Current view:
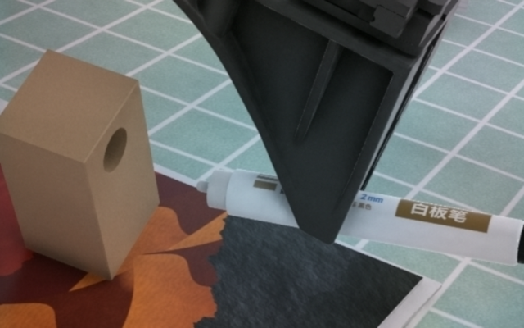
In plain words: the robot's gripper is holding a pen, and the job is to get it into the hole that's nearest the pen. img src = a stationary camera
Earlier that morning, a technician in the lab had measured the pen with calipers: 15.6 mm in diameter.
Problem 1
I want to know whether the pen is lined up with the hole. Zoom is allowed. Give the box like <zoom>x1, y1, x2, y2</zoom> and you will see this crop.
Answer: <zoom>20, 50, 290, 320</zoom>
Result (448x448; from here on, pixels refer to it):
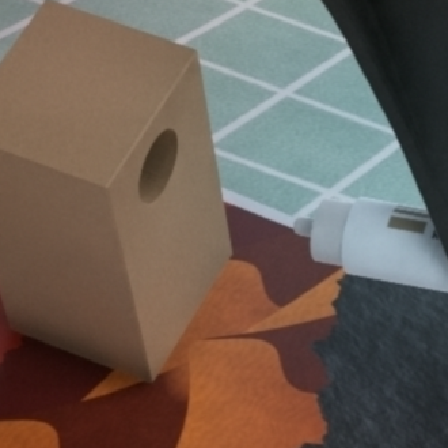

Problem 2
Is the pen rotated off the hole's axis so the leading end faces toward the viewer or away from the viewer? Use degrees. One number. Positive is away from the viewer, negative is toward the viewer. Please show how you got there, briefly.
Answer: If it were straight, the pen would be seen about 71° from end-on
It's seen about 72° from end-on
Its rear end leans 72 - 71 = 1° away from the viewer, so its leading end points toward the viewer
Answer: -1

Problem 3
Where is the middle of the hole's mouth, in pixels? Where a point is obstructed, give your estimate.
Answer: [158, 166]

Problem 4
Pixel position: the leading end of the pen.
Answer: [293, 224]

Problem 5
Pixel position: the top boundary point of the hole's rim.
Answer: [172, 129]

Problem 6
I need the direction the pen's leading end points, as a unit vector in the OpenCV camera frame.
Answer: [-0.95, -0.17, 0.28]

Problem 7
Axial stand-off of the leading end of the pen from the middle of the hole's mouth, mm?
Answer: 32.5 mm

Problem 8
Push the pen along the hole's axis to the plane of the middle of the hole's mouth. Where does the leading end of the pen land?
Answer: [153, 173]

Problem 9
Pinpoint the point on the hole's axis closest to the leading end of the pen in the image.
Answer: [298, 216]
